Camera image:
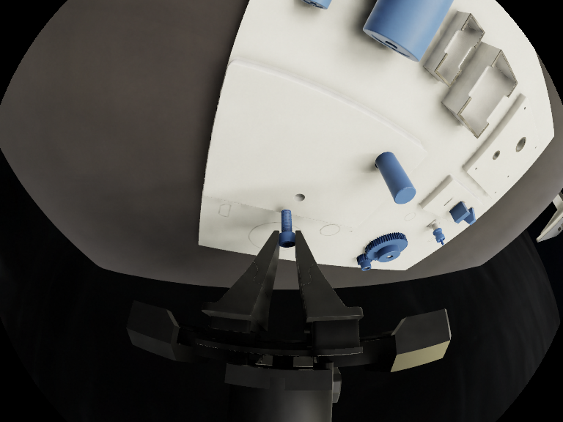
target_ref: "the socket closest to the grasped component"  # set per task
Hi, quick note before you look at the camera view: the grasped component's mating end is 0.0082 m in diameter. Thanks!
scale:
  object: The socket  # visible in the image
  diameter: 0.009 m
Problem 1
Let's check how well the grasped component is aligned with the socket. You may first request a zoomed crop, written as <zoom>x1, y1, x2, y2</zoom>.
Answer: <zoom>240, 170, 340, 270</zoom>
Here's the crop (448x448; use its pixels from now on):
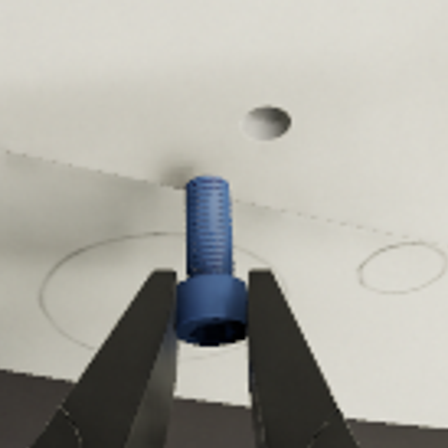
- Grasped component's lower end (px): (207, 187)
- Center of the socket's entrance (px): (265, 124)
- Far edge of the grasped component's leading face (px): (209, 199)
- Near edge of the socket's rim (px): (264, 107)
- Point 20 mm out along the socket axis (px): (275, 213)
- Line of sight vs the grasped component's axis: 58°
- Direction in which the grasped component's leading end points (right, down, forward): [-0.02, -0.85, 0.53]
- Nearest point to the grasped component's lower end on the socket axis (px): (269, 157)
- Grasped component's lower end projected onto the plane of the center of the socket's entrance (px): (205, 154)
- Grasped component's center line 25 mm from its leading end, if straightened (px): (213, 306)
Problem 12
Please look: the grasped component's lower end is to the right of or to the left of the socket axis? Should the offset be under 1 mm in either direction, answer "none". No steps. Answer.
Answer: Left
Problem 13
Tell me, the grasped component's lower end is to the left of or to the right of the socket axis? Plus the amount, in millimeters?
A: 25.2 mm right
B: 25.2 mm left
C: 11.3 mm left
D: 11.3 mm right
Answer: C
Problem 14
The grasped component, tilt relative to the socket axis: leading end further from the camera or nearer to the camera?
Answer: Nearer
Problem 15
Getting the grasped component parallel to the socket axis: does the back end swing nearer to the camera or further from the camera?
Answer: Nearer
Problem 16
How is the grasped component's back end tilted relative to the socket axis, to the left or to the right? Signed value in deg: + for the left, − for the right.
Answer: 1
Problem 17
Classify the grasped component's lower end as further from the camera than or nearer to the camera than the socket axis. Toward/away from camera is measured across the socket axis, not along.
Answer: Further
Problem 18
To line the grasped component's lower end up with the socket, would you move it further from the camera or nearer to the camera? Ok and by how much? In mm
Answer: Nearer, 6.8 mm
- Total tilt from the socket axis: 7°
